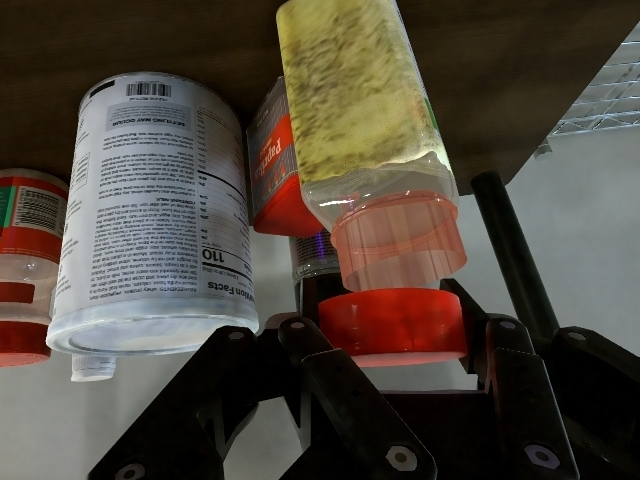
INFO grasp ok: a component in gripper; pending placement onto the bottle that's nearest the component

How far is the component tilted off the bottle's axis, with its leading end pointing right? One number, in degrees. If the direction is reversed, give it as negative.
6
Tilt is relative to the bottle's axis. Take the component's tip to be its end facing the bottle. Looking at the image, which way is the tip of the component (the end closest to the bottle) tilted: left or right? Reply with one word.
right
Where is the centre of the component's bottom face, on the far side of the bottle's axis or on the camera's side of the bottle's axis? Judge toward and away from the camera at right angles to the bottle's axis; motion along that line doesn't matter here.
Far side
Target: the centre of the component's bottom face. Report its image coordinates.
(384, 306)
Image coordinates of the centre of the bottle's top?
(393, 232)
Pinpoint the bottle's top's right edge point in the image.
(459, 217)
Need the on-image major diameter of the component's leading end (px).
145 px
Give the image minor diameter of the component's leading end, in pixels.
31 px
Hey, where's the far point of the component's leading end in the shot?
(389, 319)
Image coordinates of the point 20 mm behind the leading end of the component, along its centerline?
(390, 360)
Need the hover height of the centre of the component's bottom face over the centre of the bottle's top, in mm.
29.0 mm
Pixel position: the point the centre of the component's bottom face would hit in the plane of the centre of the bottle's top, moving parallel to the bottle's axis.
(370, 238)
